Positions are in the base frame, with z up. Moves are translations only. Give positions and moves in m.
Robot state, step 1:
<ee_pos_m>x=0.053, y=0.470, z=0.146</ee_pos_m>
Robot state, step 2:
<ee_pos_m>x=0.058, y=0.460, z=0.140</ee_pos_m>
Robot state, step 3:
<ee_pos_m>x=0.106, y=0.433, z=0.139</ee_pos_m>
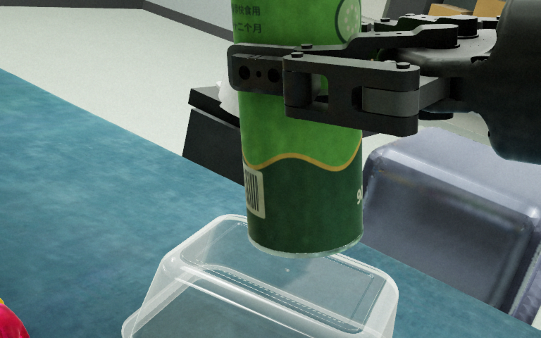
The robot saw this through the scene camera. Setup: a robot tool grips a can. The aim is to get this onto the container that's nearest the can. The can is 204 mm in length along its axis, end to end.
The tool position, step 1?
x=0.053, y=0.470, z=0.146
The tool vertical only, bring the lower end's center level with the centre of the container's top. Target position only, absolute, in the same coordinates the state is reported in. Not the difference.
x=0.106, y=0.433, z=0.122
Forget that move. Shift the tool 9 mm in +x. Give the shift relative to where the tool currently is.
x=0.009, y=0.000, z=0.000
